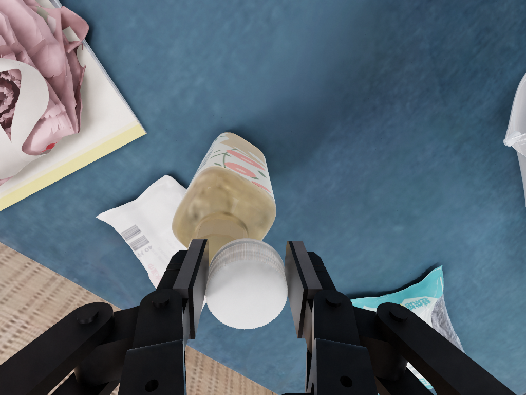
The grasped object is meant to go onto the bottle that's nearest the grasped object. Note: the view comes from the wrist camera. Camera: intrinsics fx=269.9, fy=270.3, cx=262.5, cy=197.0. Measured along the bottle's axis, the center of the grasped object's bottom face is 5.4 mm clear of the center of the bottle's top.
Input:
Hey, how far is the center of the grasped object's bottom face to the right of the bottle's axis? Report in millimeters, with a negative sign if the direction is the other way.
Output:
15.2

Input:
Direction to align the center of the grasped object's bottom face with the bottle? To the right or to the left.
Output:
Left

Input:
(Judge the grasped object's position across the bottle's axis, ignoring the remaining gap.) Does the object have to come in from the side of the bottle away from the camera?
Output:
Yes

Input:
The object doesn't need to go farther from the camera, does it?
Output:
No, it doesn't.

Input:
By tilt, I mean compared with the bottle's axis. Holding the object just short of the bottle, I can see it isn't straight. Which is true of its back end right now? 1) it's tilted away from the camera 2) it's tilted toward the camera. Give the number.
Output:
2

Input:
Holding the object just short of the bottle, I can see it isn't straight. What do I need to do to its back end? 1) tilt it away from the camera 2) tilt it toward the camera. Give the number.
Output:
1

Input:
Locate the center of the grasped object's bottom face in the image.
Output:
(246, 272)

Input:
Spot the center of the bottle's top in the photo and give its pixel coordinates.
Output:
(217, 260)

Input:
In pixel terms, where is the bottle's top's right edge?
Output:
(248, 262)

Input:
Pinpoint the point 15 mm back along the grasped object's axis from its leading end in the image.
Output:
(247, 290)

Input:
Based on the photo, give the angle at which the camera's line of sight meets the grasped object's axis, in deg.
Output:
31°

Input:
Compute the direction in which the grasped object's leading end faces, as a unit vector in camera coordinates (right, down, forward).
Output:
[-0.06, -0.27, 0.96]

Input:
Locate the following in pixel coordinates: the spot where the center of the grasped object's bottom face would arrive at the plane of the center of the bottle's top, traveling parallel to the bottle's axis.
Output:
(246, 266)
